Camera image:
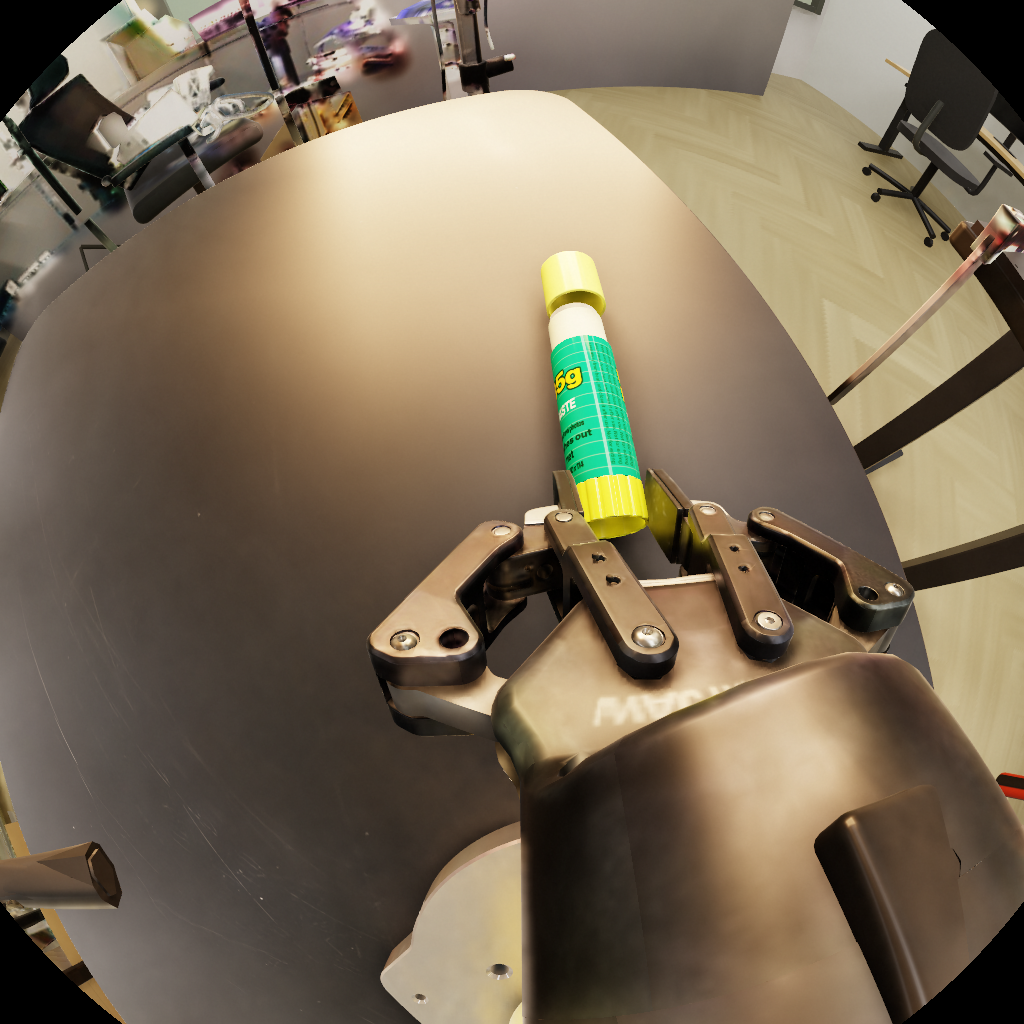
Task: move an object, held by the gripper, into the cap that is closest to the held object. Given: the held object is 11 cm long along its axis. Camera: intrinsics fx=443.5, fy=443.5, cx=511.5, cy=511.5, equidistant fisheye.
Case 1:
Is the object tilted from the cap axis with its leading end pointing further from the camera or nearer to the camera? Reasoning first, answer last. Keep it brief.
Leading end at x=573, y=319
50 mm back along its center line: x=590, y=399
If it were straight, that would be at x=589, y=403
The difference has a component of 4.1 px nearer to the camera
At about 1.05 px/mm, that's 4.1 / 1.05 = 3.9 mm
Its tail end leans asin(3.9 / 50) = 4° that way, so its leading end points further from the camera
Answer: Further
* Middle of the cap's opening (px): x=576, y=309
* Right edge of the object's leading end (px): x=597, y=314
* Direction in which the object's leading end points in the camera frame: [-0.07, -0.94, 0.34]
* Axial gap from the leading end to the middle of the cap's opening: 3.8 mm
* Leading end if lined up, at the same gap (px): x=577, y=314
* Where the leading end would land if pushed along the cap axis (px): x=572, y=313
